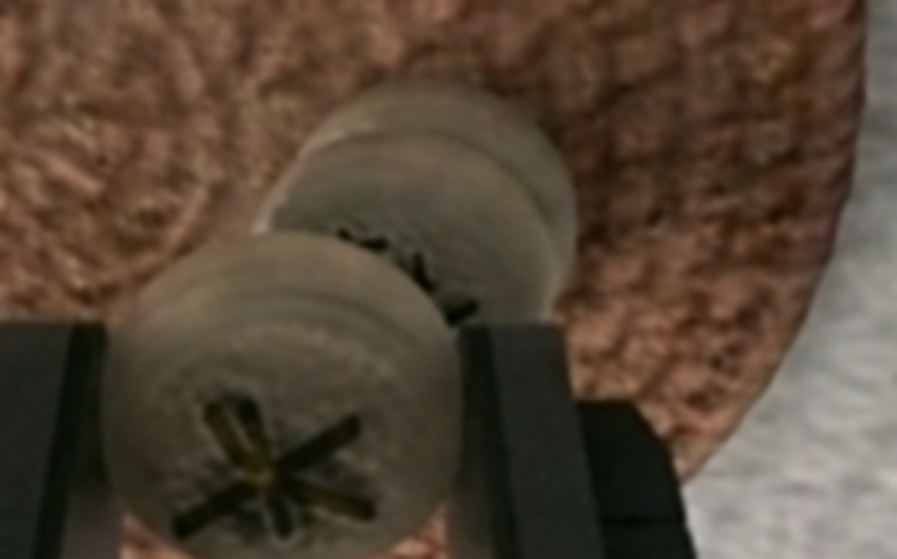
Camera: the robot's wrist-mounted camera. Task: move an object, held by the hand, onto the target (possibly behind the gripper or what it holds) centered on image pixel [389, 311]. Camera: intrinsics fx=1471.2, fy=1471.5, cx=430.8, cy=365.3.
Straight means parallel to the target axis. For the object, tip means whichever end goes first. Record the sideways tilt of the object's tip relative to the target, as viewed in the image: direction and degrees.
Left, 10°

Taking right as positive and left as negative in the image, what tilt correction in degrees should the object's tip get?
10°

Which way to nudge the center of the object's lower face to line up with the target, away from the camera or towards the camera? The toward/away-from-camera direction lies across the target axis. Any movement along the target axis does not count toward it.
away

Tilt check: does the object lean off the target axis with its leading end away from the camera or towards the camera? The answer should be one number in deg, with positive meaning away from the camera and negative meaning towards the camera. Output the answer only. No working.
+13

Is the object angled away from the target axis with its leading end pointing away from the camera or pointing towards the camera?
away

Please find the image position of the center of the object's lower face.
(285, 378)

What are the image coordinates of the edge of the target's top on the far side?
(352, 414)

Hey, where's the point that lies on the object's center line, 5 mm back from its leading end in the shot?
(284, 415)

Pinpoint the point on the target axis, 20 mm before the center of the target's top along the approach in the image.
(337, 481)

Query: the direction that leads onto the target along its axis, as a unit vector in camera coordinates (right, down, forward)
[0.17, -0.65, 0.74]

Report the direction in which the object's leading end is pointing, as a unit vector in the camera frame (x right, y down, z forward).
[-0.07, -0.52, 0.85]

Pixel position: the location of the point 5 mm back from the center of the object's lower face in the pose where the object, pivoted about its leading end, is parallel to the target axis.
(268, 423)

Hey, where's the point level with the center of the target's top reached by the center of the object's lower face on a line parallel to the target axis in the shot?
(327, 264)

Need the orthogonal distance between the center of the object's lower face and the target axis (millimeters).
7
